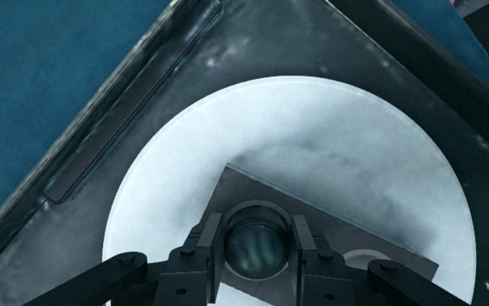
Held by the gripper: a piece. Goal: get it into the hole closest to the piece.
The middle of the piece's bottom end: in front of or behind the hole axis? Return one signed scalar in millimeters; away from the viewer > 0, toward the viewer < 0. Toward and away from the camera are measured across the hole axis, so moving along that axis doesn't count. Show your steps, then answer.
Leading end at x=256, y=235, hole at x=257, y=240
Gap along the axis ≈ 3.5 mm
Pushed straight in, it lands at x=256, y=233
Its miss has a component of 6.5 px toward the viewer
Scale that way ≈ 2.04 px/mm
Offset = 6.5 / 2.04 = 3.2 mm
=> -3.2
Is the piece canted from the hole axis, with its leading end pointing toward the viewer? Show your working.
If it were straight, the piece would be seen about 16° from end-on
It's seen about 24° from end-on
Its back end leans 24 - 16 = 8° away from the viewer, so its leading end points toward the viewer
=> Yes
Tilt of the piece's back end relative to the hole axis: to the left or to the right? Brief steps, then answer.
Leading end at x=256, y=235
10 mm back along its center line: x=256, y=245
If it were straight, that would be at x=258, y=241
The difference has a component of 2.3 px to the left
At about 2.24 px/mm, that's 2.3 / 2.24 = 1.0 mm
Its back end leans asin(1.0 / 10) = 6° that way, so its leading end points to the right
=> Left
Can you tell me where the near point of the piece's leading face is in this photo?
x=250, y=207
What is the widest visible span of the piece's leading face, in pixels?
60 px
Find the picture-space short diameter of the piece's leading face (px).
56 px
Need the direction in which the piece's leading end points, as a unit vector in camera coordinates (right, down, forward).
[0.05, -0.17, 0.98]
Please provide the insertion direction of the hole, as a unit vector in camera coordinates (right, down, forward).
[-0.02, -0.03, 1.00]
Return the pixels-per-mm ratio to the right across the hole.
2.1
